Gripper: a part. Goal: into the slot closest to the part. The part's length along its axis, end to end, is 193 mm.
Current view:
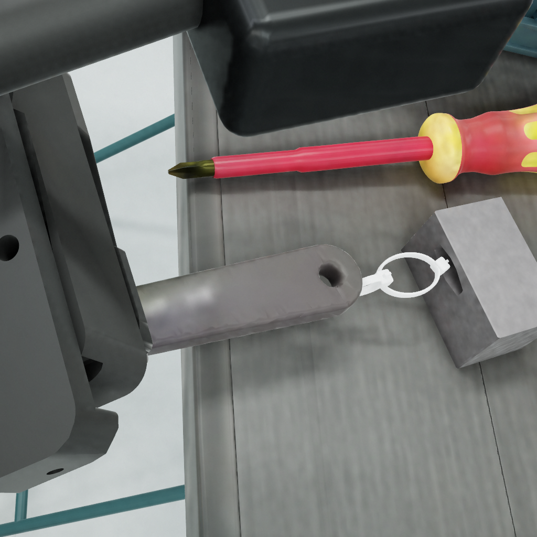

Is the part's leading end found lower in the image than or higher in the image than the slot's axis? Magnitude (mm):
higher, 1.6 mm
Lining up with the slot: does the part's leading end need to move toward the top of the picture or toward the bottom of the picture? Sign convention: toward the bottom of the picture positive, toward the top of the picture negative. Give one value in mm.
1.6
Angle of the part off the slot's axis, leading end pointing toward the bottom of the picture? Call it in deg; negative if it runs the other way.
0
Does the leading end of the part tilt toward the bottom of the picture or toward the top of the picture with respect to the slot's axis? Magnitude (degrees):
0 deg
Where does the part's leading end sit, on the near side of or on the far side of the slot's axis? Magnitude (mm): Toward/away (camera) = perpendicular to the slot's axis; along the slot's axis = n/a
near side, 0.9 mm
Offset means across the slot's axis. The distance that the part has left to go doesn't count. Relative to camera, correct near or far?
Far
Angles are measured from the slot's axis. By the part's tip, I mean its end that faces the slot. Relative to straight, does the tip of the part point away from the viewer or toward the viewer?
away
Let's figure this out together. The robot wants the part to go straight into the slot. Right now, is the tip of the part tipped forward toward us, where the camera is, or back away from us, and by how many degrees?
Back away from us, 2 degrees.
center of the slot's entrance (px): (448, 269)
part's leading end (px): (448, 264)
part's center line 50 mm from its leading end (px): (320, 295)
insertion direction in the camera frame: [0.89, -0.20, 0.41]
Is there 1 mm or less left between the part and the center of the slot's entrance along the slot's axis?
yes
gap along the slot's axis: 0.1 mm
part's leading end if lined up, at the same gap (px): (448, 269)
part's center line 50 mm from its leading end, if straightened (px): (317, 297)
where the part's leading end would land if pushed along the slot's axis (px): (448, 264)
